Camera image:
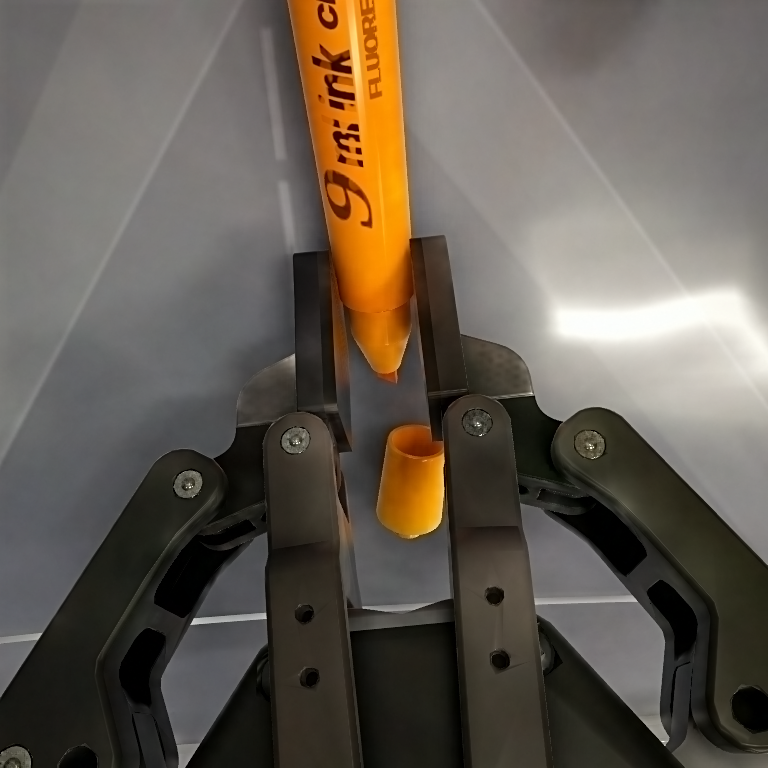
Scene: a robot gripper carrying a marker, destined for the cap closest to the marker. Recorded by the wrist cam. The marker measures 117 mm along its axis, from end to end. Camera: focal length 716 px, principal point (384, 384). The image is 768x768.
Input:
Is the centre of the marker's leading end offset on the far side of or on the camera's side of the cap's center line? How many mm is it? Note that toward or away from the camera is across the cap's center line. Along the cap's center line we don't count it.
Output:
camera's side, 4 mm
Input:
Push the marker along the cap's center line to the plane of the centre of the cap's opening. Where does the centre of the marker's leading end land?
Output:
(383, 445)
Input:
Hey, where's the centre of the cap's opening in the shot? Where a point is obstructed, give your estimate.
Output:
(417, 441)
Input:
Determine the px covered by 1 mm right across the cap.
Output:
3.8
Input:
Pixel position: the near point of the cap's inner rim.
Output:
(416, 456)
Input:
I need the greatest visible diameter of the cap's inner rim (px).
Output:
52 px
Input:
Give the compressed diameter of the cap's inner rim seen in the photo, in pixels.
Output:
30 px
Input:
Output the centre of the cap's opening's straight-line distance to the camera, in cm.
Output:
18.9 cm
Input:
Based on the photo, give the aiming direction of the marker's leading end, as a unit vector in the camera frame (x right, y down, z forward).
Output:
[0.10, 0.75, 0.65]
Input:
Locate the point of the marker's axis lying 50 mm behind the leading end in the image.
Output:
(367, 190)
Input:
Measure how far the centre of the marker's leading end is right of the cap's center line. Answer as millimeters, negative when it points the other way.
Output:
-9
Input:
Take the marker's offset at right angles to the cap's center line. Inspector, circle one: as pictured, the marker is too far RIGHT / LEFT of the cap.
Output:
Left
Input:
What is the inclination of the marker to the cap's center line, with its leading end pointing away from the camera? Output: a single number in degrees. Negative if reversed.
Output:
+11.3
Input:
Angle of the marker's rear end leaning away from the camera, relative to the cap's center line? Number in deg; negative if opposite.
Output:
-11.3
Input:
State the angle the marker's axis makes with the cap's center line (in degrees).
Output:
14.4°
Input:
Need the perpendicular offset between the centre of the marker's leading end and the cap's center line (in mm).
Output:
9 mm
